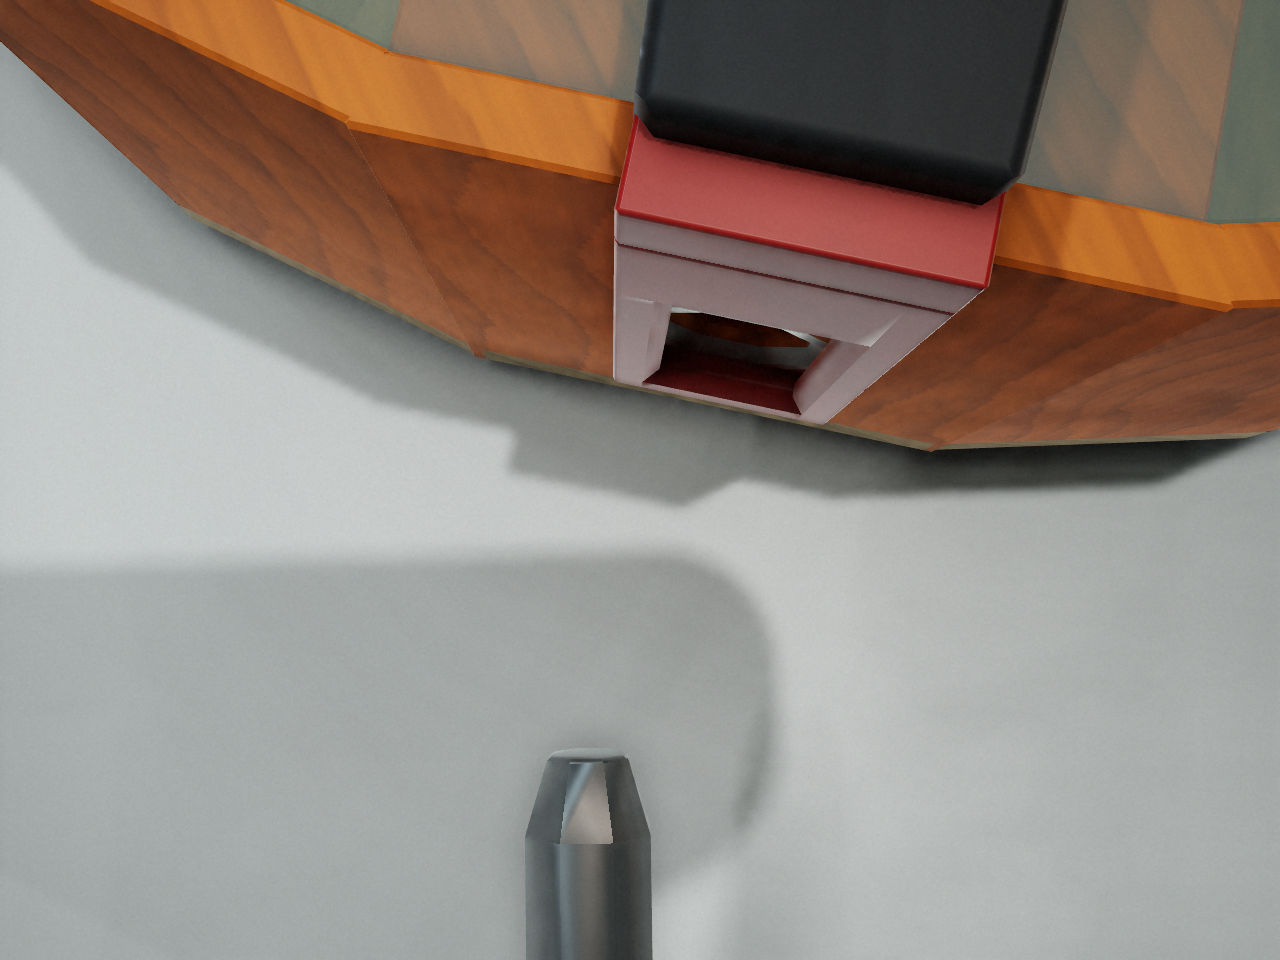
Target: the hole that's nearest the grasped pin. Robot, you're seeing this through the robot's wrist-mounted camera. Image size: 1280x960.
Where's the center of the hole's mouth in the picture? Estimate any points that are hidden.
(737, 364)
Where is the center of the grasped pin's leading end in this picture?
(587, 752)
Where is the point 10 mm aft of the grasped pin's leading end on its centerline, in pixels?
(589, 909)
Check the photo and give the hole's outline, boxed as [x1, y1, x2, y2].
[651, 306, 853, 408]
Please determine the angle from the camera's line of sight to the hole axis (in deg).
79.5
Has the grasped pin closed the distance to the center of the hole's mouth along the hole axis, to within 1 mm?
no
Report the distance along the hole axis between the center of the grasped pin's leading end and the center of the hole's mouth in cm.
2.57 cm
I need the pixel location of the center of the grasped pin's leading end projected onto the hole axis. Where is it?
(656, 779)
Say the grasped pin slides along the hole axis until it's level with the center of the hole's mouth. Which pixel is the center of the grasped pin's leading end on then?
(664, 368)
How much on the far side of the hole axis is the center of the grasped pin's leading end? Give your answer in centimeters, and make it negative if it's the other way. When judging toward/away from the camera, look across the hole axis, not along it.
0.65
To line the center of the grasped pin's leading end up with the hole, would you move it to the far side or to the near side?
near side
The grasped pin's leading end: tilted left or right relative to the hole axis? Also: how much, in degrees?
12.1 degrees left
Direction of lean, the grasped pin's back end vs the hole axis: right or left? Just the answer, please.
right
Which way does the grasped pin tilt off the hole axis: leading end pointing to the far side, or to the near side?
near side
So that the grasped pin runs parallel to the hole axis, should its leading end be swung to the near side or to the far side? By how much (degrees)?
2.1 degrees to the far side
